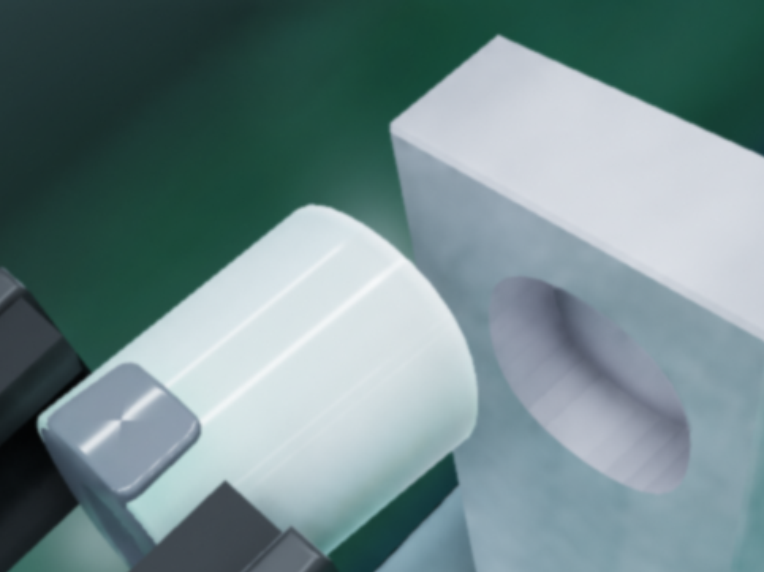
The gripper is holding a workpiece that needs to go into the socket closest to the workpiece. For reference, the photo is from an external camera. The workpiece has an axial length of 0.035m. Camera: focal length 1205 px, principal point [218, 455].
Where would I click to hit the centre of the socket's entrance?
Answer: [583, 388]

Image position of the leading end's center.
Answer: [382, 326]

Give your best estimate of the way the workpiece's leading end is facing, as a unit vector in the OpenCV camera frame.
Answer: [0.75, -0.62, 0.23]

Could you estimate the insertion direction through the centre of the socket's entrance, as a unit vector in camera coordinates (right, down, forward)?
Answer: [0.74, -0.64, 0.19]

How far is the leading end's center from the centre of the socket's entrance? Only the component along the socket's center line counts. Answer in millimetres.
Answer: 15.0 mm

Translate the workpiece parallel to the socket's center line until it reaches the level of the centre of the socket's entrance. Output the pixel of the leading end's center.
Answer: [482, 239]

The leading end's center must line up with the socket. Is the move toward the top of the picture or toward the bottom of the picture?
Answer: Down

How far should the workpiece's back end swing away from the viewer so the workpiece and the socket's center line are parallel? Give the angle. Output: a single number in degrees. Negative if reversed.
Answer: 2

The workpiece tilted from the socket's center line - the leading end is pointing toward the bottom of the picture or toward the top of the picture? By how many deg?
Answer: 1 deg down

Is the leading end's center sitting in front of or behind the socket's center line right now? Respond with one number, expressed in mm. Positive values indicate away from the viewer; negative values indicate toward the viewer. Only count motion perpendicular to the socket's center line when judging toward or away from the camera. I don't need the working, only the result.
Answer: -6.6

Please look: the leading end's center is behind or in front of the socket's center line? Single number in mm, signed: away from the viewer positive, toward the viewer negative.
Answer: -6.6
